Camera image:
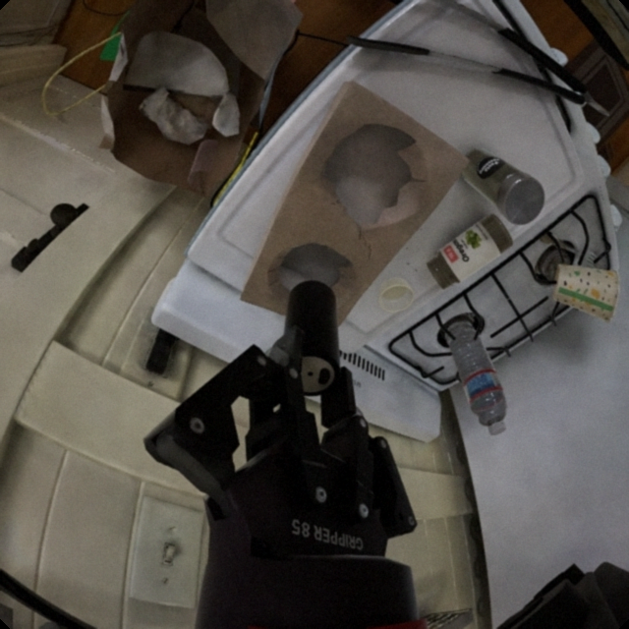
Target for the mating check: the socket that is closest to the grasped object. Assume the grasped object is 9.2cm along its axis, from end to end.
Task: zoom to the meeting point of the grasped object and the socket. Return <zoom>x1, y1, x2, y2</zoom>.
<zoom>170, 170, 470, 470</zoom>
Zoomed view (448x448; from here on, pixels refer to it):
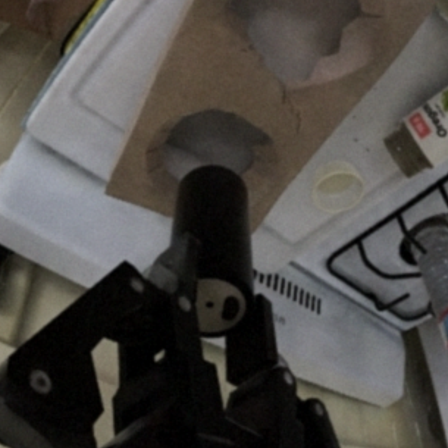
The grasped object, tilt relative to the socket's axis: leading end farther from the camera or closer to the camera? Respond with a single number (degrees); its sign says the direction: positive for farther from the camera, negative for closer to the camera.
13.3
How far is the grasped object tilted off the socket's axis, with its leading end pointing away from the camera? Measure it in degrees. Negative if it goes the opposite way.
13.3
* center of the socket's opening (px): (212, 166)
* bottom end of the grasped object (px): (212, 196)
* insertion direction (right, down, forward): [-0.01, -0.70, 0.71]
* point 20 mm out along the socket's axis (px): (212, 187)
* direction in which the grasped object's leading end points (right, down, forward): [0.01, -0.52, 0.86]
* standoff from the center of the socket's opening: 26 mm
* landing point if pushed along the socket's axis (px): (212, 167)
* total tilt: 13.4°
